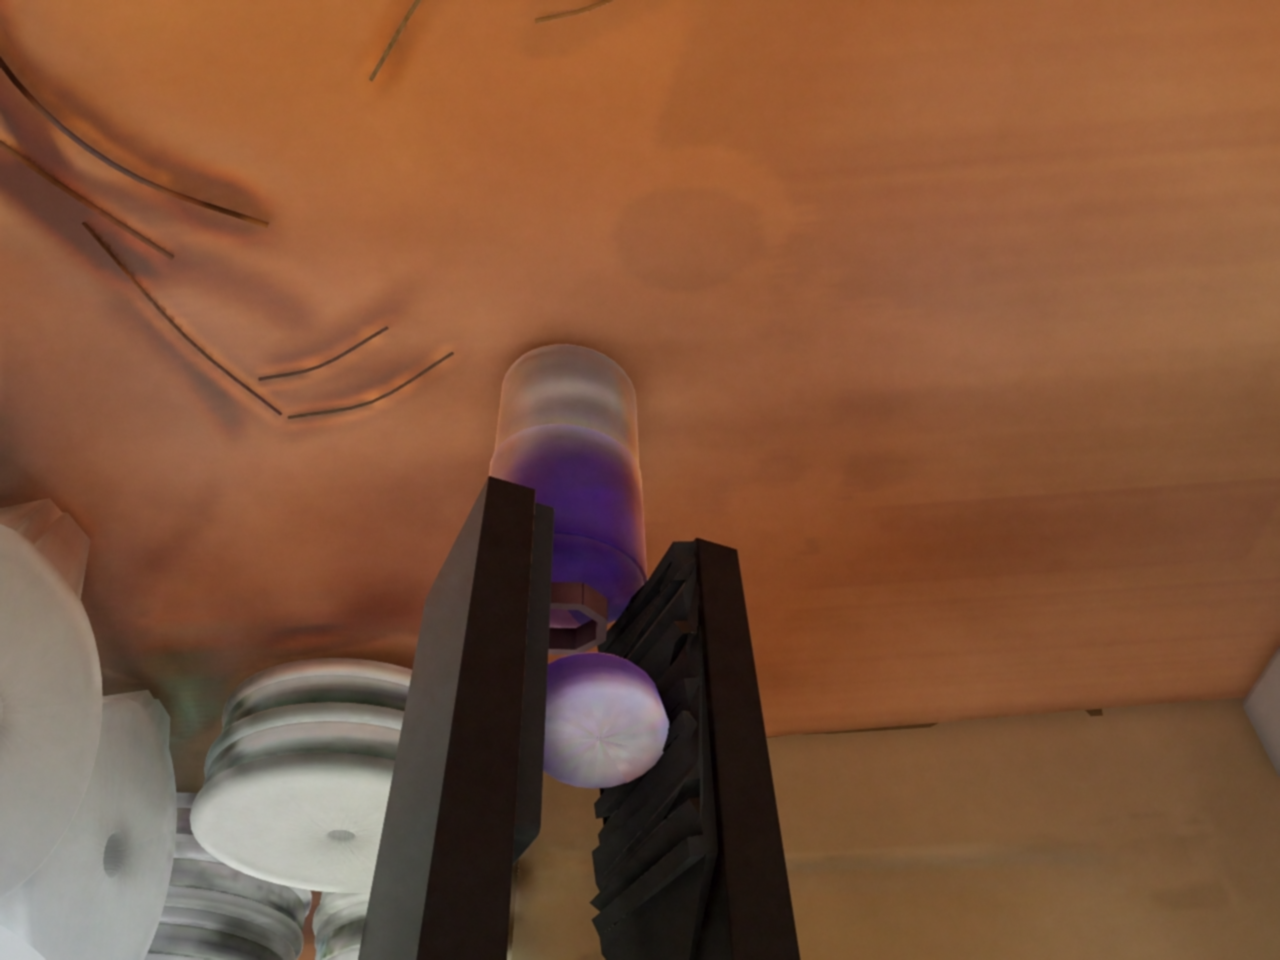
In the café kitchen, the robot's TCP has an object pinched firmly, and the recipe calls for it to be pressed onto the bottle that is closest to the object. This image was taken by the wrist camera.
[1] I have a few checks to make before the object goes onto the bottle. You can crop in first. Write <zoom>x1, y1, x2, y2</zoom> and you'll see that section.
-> <zoom>390, 380, 780, 770</zoom>
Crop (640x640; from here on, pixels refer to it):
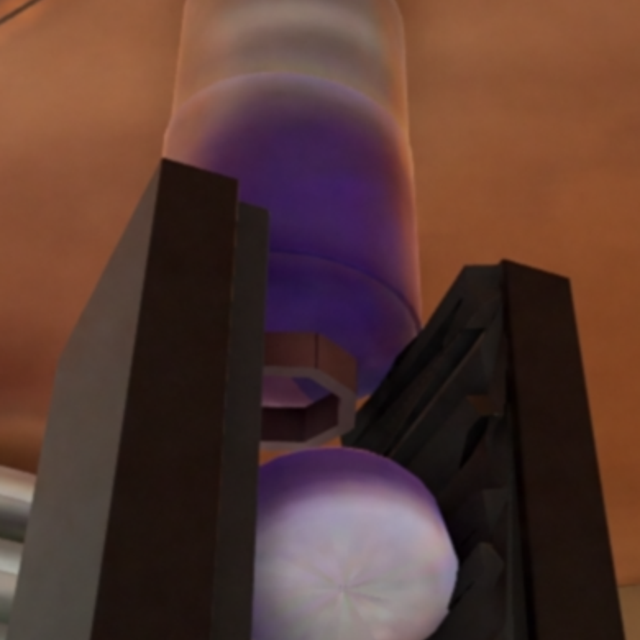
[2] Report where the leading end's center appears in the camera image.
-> (328, 529)
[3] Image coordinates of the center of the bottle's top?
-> (282, 410)
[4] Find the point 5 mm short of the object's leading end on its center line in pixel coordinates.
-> (337, 571)
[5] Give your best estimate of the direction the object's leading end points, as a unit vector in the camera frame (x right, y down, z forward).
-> [-0.18, -0.42, 0.89]
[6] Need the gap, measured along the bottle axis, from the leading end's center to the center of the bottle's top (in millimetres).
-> 18 mm
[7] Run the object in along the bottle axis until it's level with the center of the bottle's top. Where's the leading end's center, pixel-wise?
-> (329, 340)
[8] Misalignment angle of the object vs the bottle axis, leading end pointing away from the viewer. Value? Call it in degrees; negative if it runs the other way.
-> 21
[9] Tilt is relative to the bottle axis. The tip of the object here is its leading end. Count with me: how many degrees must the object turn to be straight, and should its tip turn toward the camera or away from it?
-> 21 degrees, toward the camera.
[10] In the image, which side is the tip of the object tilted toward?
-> Left
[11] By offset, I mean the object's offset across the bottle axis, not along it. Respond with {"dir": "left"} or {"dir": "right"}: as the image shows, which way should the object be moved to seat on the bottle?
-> {"dir": "left"}
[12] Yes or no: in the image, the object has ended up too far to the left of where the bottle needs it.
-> No
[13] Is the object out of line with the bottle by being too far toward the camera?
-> Yes
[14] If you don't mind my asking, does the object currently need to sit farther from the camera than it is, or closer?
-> farther
